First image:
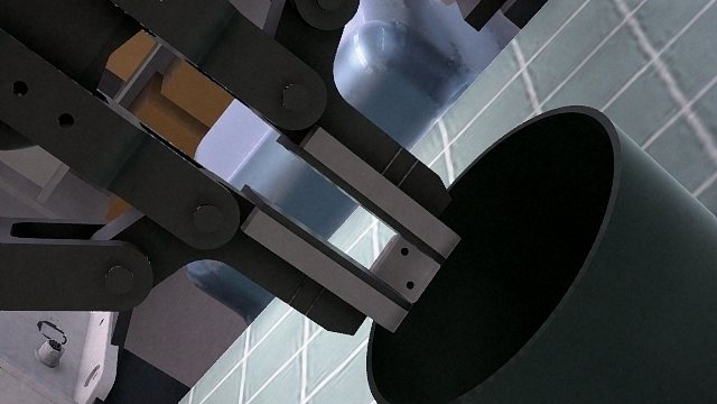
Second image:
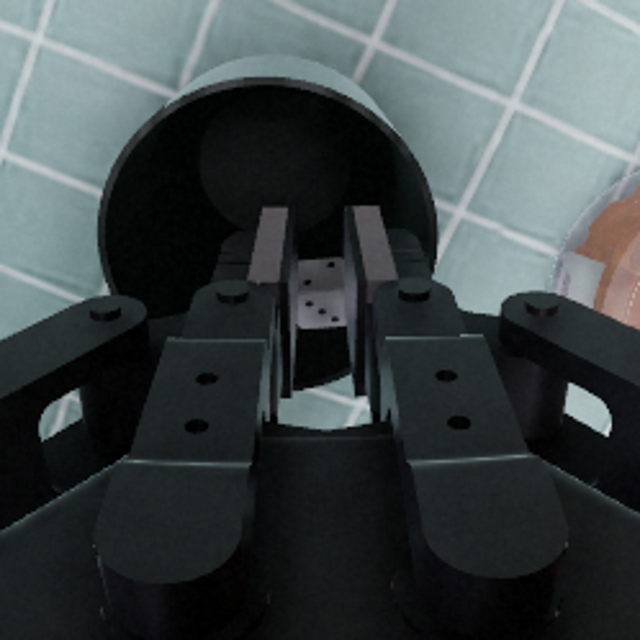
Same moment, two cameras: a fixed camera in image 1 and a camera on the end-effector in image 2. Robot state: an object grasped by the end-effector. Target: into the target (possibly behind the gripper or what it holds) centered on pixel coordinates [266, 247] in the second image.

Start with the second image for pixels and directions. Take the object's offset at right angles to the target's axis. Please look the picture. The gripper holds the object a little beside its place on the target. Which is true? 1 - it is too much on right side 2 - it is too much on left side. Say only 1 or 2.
1

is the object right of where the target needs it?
yes

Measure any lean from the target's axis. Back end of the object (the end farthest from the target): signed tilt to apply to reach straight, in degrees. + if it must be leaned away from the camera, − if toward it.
-17°

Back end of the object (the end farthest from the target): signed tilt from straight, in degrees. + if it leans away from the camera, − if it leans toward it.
17°

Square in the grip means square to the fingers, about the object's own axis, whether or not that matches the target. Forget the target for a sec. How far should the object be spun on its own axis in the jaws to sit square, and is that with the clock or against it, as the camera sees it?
4 degrees with the clock

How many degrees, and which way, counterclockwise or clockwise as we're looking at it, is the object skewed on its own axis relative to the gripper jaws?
4 degrees counterclockwise

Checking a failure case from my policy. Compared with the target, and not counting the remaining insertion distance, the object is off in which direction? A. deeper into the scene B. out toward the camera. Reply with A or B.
A

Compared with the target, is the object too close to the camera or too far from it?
Too far

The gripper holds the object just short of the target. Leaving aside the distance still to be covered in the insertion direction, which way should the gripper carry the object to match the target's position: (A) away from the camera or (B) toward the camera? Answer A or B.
B
